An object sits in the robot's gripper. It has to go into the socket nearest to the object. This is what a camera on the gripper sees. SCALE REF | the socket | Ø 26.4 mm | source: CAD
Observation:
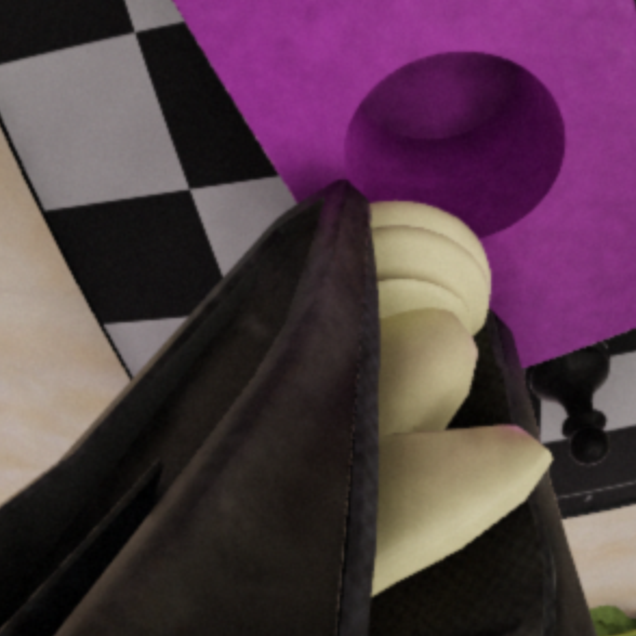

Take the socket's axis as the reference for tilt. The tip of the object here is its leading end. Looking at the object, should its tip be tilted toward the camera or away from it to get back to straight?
toward
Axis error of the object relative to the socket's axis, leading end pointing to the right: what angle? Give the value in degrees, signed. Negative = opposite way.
-2
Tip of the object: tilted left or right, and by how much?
Left by 2°
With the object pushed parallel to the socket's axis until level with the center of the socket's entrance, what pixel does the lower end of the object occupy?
(388, 266)
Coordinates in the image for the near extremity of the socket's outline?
(445, 52)
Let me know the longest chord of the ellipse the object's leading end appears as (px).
196
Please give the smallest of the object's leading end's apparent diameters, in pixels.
150
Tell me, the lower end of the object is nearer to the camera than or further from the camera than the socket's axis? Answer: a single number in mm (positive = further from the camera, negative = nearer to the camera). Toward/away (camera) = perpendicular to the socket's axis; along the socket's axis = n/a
16
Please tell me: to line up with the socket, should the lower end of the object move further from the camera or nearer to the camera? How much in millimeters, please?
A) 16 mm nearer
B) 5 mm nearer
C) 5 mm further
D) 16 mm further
A
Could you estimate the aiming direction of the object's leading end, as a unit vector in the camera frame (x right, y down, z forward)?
[0.00, -0.49, 0.87]
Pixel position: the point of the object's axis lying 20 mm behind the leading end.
(401, 399)
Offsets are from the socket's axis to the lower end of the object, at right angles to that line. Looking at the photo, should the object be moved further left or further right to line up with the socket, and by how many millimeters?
Further right, 10 mm
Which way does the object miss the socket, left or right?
left
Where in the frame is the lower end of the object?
(389, 279)
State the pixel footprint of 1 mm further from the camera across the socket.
7.2
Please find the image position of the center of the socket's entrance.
(456, 155)
